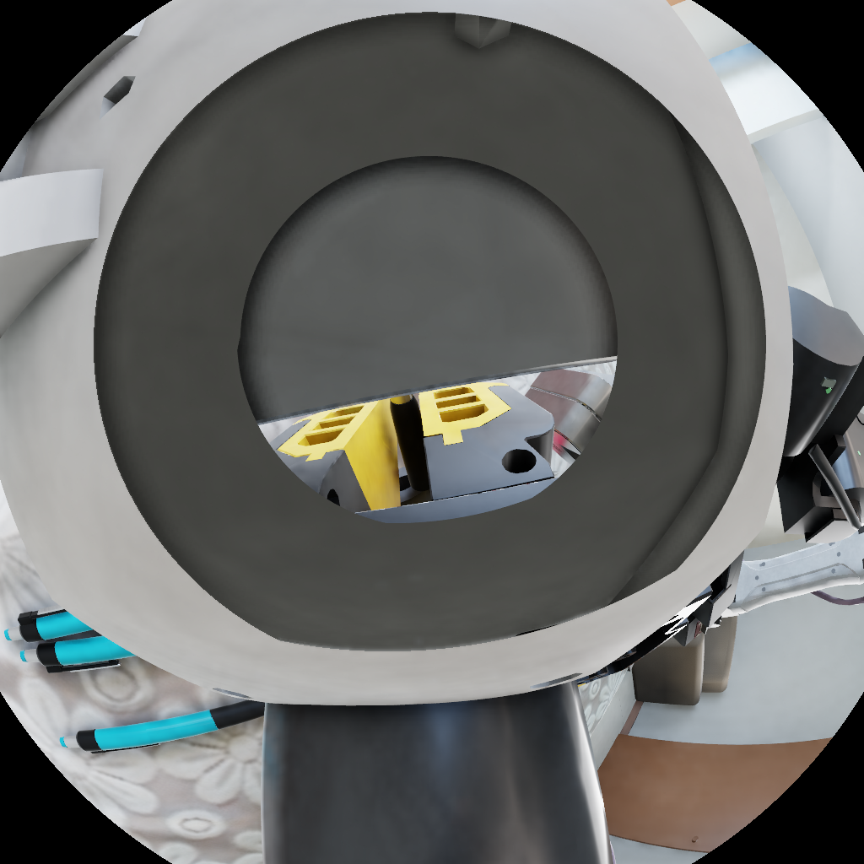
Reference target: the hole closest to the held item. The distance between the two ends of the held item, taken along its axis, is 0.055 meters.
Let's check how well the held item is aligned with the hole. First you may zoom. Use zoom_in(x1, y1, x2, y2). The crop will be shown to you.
zoom_in(370, 400, 490, 520)
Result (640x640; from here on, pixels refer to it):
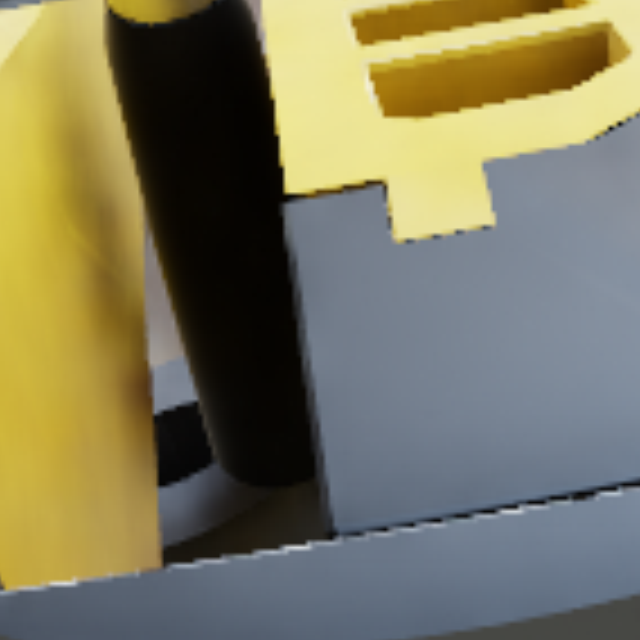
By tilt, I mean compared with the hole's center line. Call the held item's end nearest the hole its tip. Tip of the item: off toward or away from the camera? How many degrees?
Away, 18°
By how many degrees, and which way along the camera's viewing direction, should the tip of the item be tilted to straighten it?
18° toward the camera
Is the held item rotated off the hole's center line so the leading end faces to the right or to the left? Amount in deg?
Left, 6 degrees
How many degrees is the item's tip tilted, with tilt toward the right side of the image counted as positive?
-6°
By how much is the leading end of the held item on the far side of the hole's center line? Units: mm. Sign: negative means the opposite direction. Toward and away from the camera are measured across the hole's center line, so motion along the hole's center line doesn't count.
-9
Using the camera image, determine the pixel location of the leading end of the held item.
[279, 433]
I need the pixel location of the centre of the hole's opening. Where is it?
[171, 445]
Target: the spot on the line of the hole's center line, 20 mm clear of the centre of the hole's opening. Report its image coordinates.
[69, 227]
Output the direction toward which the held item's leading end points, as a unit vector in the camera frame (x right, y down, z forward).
[0.15, 0.76, 0.63]
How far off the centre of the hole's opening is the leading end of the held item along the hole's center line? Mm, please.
2 mm
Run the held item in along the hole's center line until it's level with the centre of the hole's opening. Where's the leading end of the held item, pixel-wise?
[289, 457]
